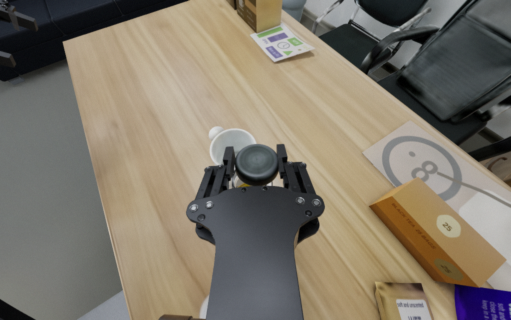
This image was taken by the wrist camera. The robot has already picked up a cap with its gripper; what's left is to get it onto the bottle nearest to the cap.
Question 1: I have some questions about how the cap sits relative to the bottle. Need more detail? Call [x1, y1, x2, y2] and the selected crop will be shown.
[220, 120, 320, 220]
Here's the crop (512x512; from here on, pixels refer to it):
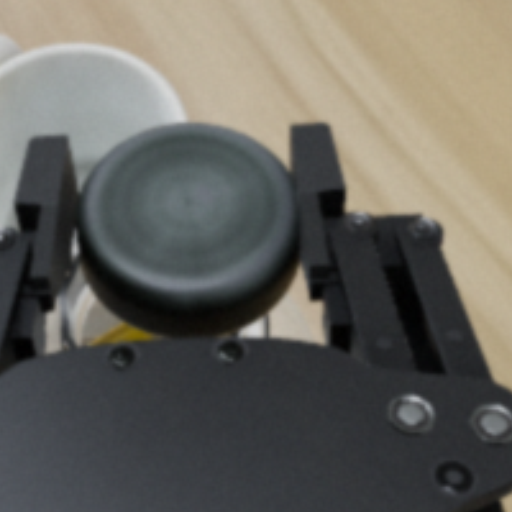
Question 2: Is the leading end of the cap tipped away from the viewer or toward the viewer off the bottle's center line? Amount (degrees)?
toward, 10°
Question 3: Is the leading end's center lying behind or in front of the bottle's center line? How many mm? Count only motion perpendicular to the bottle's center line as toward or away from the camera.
behind, 8.8 mm
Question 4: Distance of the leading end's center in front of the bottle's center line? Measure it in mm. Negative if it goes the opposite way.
-8.8
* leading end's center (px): (190, 242)
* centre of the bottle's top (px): (152, 301)
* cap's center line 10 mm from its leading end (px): (189, 211)
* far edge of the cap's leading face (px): (180, 156)
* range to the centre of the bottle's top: 18.4 cm
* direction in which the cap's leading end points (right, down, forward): [0.02, 0.59, 0.81]
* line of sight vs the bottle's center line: 21°
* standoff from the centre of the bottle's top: 6.0 mm
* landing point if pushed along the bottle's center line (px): (190, 255)
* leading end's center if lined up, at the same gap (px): (151, 290)
